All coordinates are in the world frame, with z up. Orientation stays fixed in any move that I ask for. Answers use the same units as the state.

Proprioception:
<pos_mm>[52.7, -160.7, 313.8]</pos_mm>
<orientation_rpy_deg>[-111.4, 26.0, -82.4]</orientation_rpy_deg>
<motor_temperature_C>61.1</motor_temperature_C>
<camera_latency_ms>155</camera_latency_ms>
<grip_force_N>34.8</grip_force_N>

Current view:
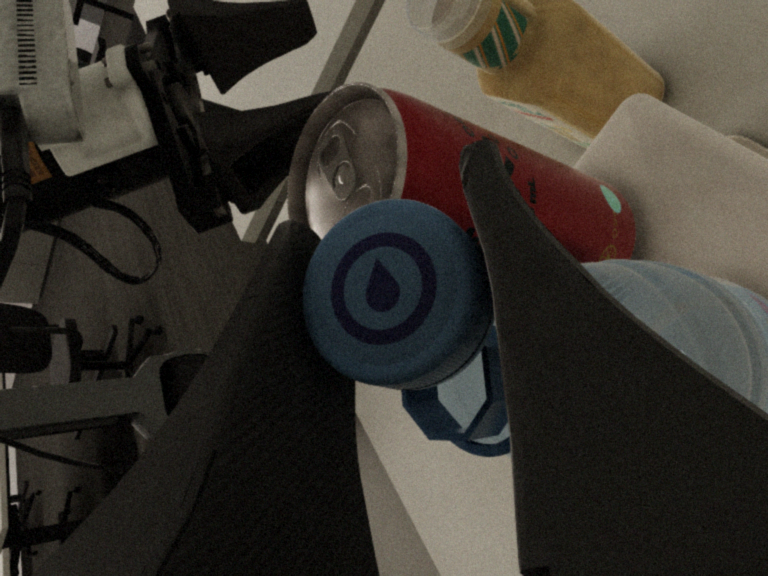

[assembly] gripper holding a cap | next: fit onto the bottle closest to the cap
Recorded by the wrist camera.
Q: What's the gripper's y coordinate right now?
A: -160.7

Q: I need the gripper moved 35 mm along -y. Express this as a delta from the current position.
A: [0.0, -35.0, 0.0]
